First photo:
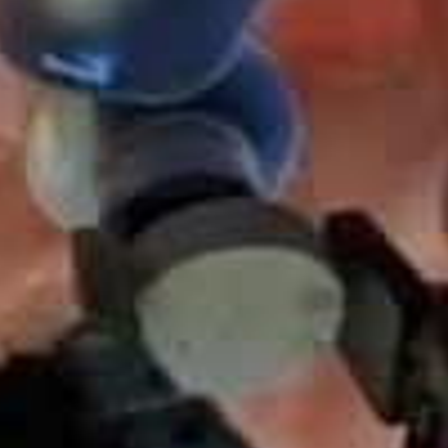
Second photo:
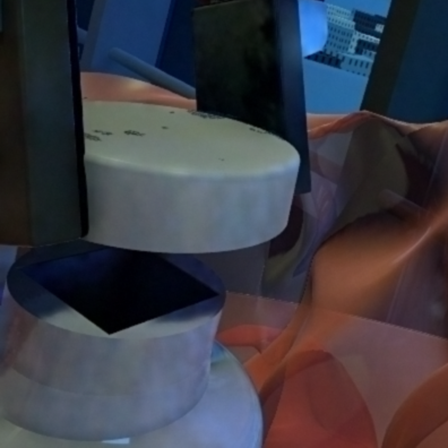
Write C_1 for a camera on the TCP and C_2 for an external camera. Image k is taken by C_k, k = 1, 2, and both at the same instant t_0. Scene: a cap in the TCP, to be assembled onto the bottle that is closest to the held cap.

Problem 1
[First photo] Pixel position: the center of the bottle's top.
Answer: (185, 235)
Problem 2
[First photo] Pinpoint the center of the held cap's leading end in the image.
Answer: (221, 284)
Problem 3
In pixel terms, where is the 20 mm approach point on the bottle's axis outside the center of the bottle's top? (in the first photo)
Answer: (206, 320)
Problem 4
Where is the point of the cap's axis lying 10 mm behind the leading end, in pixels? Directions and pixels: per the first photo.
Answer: (232, 326)
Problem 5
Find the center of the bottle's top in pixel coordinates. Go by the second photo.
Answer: (124, 281)
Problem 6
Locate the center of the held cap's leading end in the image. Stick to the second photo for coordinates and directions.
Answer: (162, 201)
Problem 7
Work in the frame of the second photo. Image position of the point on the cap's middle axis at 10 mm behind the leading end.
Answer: (173, 140)
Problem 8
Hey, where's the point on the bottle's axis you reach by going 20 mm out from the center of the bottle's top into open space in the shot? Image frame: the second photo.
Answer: (154, 162)
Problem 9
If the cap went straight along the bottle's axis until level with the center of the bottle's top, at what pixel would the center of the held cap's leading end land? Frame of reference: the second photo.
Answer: (143, 274)
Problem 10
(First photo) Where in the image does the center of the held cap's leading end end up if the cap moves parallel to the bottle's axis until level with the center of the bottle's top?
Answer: (206, 231)
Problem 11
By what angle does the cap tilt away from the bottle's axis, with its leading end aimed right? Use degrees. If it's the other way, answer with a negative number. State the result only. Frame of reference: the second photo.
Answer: +4
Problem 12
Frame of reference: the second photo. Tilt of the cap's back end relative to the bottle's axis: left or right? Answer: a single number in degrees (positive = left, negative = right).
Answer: +4
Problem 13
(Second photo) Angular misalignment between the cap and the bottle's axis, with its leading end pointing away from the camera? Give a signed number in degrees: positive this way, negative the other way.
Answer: -2
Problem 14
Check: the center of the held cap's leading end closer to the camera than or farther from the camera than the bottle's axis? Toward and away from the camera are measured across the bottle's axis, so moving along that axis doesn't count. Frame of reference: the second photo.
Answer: Farther
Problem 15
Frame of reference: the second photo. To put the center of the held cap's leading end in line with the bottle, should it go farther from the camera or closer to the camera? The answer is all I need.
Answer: Closer
